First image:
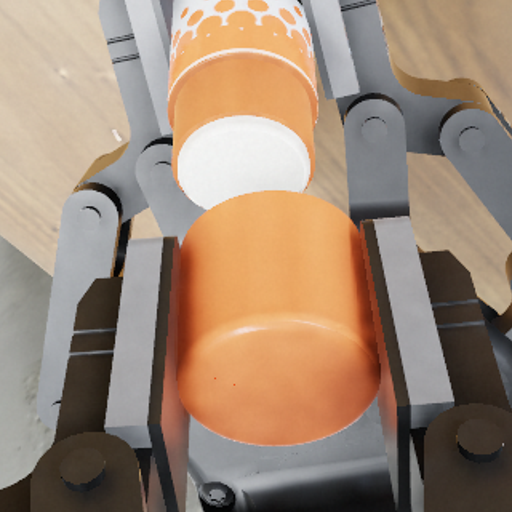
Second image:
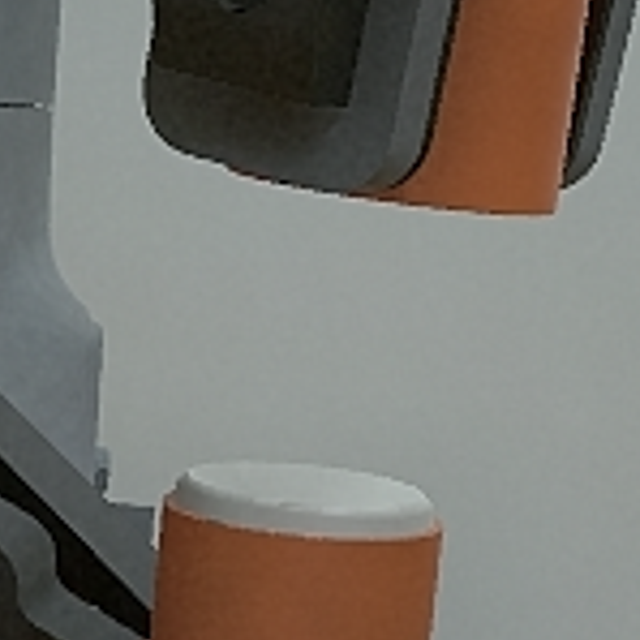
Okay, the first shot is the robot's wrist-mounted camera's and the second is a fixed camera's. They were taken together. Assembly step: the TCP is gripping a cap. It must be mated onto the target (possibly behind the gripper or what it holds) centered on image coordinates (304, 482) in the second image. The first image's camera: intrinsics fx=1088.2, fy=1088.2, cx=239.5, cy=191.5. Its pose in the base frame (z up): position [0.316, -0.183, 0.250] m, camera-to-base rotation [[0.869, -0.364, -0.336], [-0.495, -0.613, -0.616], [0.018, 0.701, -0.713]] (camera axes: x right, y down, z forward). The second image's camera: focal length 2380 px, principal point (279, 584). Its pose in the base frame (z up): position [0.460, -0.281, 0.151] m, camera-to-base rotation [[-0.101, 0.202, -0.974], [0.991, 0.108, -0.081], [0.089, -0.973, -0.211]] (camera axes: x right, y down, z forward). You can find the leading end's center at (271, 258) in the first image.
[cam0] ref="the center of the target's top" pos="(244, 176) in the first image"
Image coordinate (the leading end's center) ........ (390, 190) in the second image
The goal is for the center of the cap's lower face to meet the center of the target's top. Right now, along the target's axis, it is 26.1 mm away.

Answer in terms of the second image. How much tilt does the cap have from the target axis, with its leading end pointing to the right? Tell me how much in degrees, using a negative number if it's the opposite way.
-2
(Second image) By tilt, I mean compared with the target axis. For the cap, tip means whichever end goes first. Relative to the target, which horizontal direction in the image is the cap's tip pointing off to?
Left
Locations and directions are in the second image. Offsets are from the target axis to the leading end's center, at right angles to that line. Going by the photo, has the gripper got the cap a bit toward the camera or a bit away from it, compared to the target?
A bit toward the camera, 7.3 mm.
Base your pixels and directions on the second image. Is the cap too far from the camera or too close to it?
Too close to the camera, by 7.3 mm.
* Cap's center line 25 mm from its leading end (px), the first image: (279, 392)
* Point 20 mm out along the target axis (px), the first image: (247, 263)
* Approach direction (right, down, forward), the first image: [-0.02, -0.70, 0.71]
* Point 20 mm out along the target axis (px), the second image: (326, 253)
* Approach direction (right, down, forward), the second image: [-0.09, 0.97, 0.21]
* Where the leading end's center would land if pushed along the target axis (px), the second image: (359, 502)
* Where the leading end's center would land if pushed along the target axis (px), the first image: (265, 140)
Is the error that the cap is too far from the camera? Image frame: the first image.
No
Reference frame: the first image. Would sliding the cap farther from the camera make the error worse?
No
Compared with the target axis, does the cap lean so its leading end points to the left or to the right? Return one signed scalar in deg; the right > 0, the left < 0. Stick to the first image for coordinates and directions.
0
